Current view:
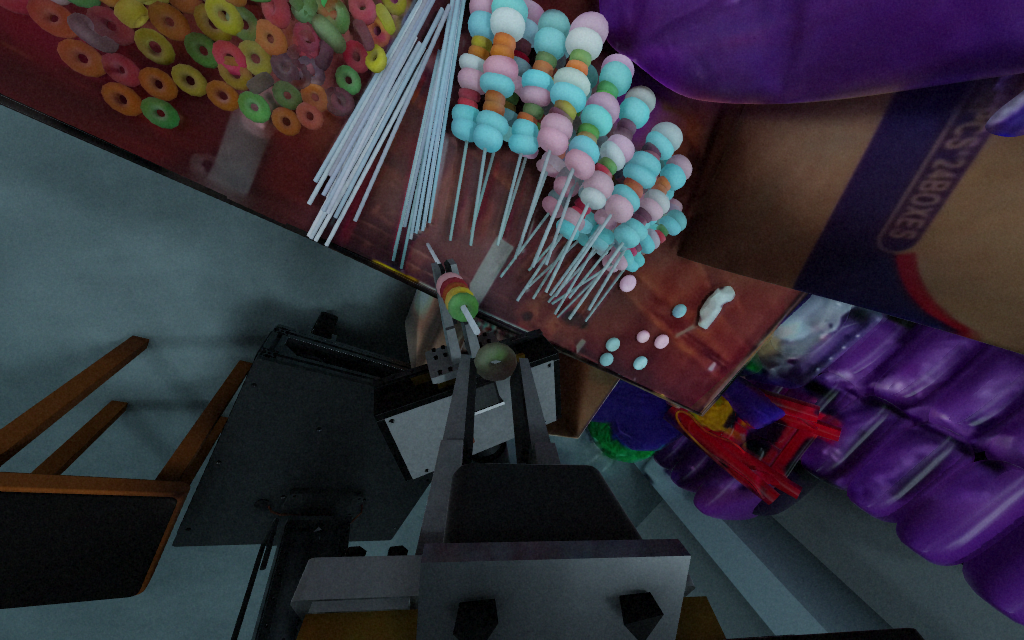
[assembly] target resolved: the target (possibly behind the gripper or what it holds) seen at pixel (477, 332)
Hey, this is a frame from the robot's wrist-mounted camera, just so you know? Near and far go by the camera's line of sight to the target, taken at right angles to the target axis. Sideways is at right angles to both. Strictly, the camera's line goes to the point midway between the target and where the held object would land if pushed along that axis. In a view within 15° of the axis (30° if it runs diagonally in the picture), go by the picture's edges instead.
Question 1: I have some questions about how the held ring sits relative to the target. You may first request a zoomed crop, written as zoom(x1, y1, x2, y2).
zoom(440, 290, 540, 390)
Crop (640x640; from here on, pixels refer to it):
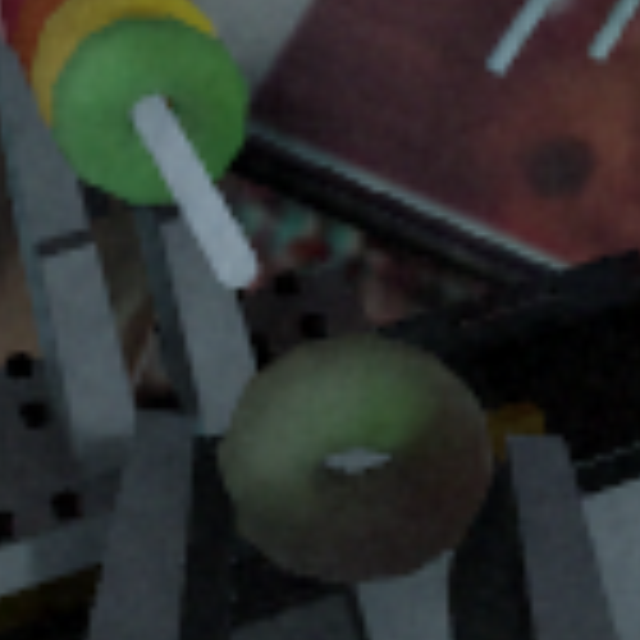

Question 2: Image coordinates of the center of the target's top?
(238, 273)

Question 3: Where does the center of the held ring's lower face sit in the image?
(355, 424)

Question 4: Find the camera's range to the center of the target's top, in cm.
14.8 cm

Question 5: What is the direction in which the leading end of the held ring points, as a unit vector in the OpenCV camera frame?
[-0.06, -0.53, 0.85]

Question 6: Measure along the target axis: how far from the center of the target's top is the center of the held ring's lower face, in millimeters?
22.3 mm

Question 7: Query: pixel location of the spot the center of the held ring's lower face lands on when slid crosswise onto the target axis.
(324, 431)

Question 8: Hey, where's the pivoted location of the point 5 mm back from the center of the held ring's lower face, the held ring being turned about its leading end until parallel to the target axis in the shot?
(378, 465)

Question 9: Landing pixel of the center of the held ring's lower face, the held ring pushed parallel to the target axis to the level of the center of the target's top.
(266, 267)

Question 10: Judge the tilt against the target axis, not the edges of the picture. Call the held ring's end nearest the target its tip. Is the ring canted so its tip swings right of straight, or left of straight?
Right

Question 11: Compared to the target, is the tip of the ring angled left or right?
Right.

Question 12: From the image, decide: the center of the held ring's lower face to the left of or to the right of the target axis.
Right

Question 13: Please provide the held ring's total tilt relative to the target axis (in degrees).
17°
